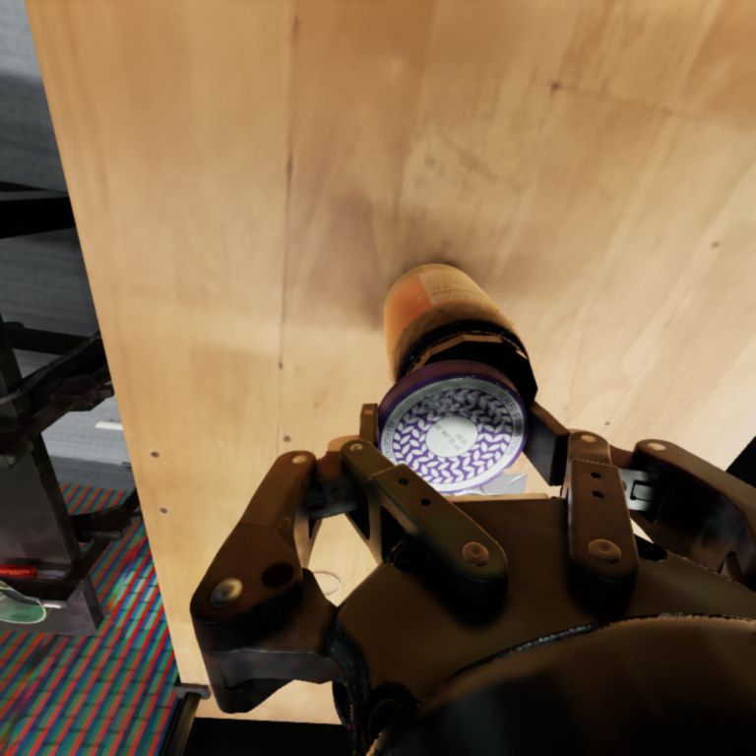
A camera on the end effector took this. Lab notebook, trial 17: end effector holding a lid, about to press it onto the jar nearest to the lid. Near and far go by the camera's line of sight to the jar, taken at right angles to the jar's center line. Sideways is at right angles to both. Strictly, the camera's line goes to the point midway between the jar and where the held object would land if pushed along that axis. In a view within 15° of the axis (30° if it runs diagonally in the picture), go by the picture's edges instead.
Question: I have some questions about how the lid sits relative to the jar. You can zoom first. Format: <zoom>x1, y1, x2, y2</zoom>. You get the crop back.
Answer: <zoom>260, 230, 570, 540</zoom>
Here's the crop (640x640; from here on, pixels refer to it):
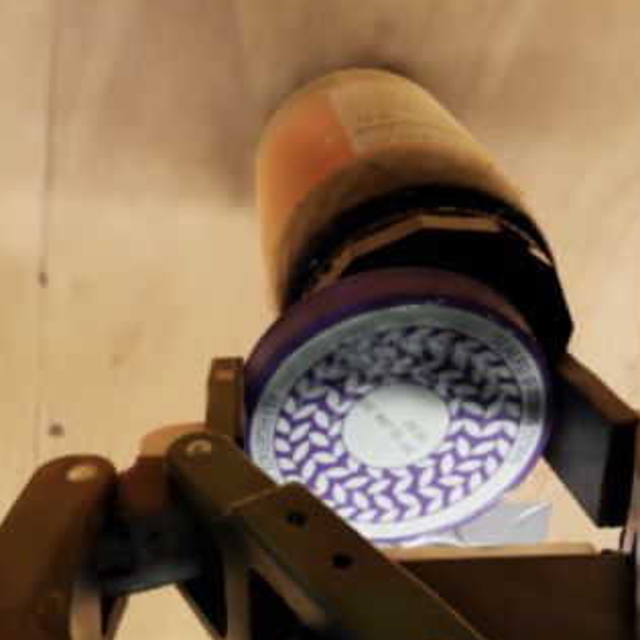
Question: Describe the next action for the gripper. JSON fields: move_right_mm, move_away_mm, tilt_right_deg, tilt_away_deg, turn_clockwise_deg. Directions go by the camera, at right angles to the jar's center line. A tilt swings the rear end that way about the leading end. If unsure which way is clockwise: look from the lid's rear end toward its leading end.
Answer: {"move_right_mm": 13.6, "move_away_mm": -4.2, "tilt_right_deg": -1, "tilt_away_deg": -1, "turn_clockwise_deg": 0}
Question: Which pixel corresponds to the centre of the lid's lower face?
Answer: (387, 403)
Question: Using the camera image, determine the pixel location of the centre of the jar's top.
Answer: (435, 350)
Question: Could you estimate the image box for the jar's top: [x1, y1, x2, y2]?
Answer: [301, 227, 572, 454]
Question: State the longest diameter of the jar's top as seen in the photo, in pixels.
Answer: 276 px
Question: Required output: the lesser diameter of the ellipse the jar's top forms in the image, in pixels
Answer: 219 px
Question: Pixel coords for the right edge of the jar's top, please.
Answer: (571, 304)
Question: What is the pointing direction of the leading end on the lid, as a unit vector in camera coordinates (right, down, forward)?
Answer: [-0.03, -0.49, 0.87]
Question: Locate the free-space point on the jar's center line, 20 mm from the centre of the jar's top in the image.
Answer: (459, 405)
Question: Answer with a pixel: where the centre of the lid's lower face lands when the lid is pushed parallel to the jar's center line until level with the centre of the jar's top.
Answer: (382, 384)
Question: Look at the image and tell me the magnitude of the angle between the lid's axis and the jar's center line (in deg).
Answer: 1°
